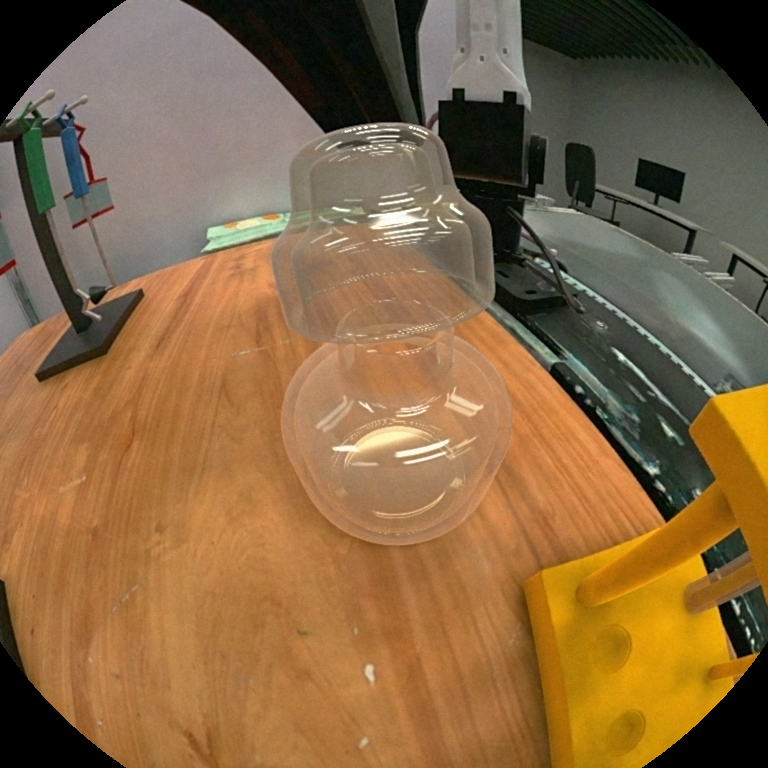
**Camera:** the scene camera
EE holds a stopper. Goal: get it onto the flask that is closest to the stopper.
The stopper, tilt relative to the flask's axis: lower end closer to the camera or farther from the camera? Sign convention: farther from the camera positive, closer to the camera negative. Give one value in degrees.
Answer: -9

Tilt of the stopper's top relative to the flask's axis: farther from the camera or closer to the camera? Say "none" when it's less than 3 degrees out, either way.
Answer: farther

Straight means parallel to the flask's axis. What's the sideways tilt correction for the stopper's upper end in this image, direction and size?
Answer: Right, 6°

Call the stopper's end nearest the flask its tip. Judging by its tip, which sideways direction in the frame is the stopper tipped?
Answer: Right

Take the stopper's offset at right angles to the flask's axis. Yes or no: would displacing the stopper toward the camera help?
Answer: No

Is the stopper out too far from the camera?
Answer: No
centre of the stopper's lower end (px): [388, 298]
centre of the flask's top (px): [394, 322]
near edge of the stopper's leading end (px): [386, 345]
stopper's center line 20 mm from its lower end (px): [372, 192]
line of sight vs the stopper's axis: 72 degrees
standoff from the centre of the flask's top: 15 mm
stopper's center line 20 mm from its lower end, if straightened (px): [384, 191]
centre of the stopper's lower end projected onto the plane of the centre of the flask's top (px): [390, 362]
